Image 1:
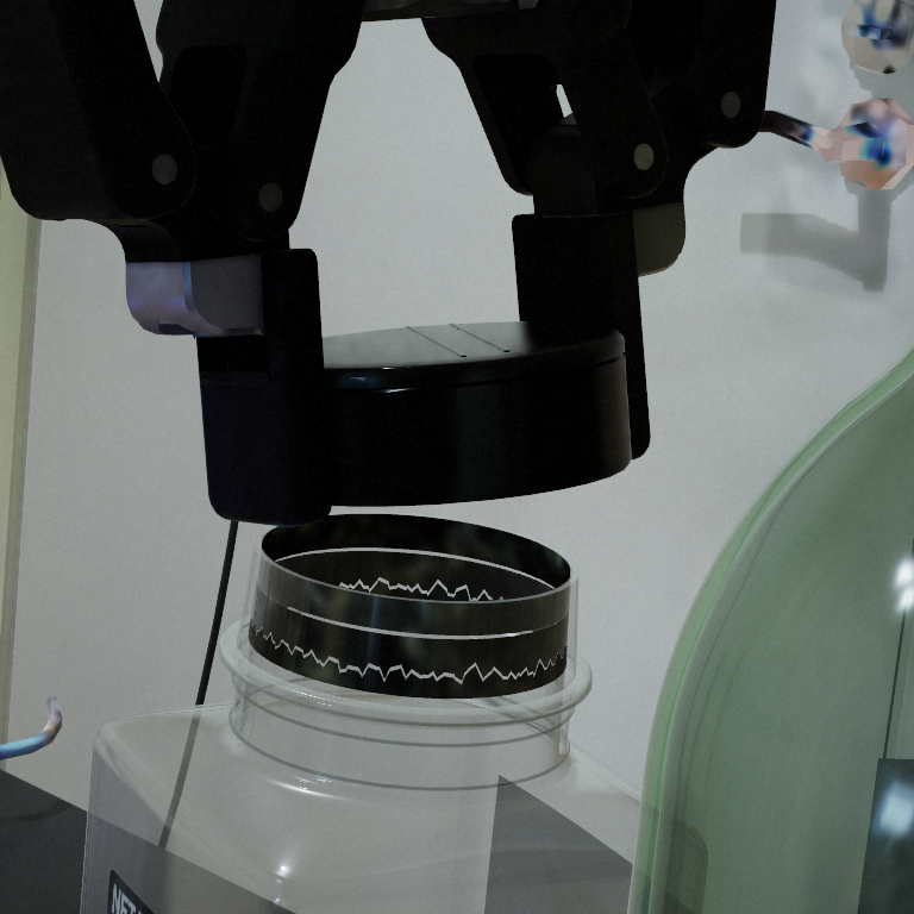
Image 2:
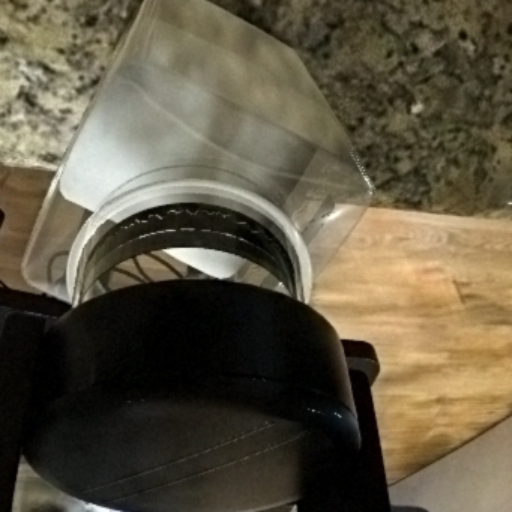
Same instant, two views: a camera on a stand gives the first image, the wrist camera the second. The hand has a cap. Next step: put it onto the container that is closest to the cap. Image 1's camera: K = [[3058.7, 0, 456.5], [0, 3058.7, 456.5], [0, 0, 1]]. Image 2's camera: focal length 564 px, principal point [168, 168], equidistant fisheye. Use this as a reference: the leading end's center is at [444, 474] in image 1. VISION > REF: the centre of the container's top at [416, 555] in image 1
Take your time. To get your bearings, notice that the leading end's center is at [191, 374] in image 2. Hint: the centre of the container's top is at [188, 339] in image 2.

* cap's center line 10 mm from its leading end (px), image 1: [440, 406]
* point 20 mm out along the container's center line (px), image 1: [429, 424]
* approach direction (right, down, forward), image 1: [-0.10, 0.97, 0.23]
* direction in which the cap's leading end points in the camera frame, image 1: [0.07, 0.99, 0.15]
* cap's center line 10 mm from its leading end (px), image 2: [191, 423]
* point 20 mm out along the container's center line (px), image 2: [186, 416]
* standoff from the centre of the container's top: 13.3 mm
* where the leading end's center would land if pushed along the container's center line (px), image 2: [191, 324]
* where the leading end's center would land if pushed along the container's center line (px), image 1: [436, 562]
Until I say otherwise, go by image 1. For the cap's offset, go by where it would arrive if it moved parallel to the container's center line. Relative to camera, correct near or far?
Far
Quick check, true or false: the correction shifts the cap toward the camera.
False
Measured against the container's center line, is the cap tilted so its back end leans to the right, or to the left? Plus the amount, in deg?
10° left
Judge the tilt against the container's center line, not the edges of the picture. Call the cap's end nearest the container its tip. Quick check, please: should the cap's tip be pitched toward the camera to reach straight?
No
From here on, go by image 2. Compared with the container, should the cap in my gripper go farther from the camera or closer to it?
It should go farther from the camera.
